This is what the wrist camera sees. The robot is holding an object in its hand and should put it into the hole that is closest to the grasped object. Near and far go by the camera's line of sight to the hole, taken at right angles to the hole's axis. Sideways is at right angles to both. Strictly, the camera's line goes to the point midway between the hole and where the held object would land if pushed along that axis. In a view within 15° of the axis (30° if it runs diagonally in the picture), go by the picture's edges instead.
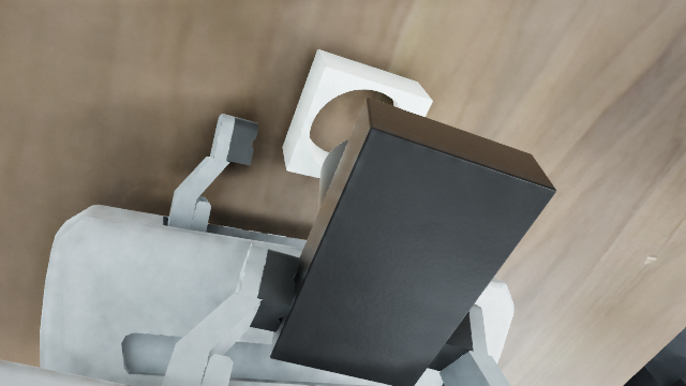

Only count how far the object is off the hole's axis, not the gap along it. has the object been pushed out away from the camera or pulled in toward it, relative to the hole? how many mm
pushed out away from the camera, 4.6 mm

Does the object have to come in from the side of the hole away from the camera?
Yes

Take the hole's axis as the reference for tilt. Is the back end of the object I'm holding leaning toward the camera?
Yes.

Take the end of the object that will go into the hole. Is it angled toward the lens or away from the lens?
Away from the lens

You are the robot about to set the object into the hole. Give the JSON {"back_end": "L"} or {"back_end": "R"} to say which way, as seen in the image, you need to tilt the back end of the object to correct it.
{"back_end": "R"}

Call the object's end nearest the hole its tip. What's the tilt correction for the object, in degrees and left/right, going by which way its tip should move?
9° left

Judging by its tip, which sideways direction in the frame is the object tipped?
Right

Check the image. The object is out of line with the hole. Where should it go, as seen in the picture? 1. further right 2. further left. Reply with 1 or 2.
1
